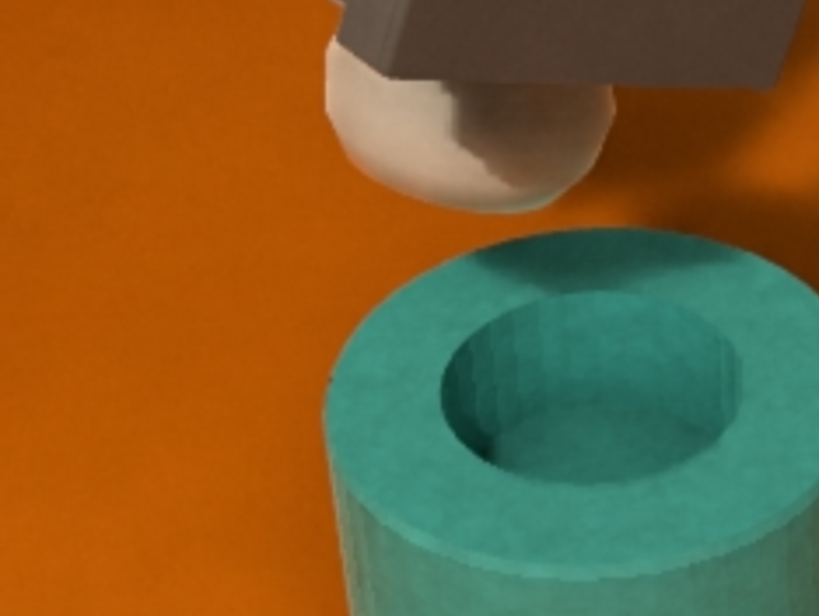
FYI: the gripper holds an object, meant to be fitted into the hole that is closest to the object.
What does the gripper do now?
Swing the object's top 17° left and 12° closer to the camera, pivoting on its bottom. Move the object 5.4 mm right and 3.4 mm closer to the camera. Then slide it straight in.
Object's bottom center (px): (451, 164)
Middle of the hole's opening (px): (591, 384)
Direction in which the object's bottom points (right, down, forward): [-0.19, 0.91, 0.36]
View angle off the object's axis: 68°
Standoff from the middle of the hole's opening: 10.6 mm
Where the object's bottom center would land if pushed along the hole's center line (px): (471, 348)
